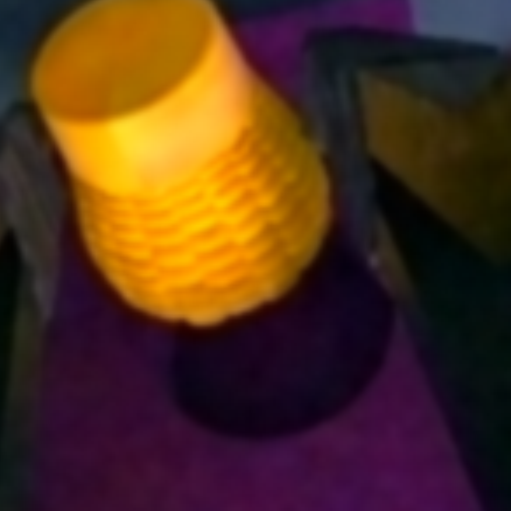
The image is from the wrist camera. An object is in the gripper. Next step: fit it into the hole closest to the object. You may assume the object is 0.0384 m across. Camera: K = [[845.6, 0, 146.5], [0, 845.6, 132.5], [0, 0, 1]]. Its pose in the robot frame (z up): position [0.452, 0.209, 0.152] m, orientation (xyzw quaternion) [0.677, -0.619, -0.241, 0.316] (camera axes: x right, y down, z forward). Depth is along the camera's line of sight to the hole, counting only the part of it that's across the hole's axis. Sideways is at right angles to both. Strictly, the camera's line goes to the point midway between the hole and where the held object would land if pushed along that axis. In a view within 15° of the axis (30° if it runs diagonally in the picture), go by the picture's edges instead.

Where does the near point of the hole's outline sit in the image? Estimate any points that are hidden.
(324, 422)
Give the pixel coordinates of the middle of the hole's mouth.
(264, 313)
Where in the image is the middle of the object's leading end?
(214, 220)
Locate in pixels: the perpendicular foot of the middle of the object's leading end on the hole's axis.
(240, 269)
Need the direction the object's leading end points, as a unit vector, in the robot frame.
[-0.88, -0.47, 0.02]
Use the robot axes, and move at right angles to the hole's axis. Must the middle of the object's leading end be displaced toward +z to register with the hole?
Yes
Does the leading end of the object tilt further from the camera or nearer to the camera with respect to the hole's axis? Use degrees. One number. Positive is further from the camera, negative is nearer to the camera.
-1.1
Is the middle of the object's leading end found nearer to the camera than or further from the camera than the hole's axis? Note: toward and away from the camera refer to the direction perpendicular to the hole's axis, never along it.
Further
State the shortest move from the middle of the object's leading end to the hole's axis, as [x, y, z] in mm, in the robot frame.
[1.3, -2.5, 10.2]
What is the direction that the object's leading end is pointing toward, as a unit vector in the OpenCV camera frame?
[0.36, 0.64, 0.68]
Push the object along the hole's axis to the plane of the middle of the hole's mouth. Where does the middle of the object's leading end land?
(239, 265)
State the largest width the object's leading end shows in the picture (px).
234 px
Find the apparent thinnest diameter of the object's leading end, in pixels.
184 px
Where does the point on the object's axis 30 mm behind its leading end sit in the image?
(147, 95)
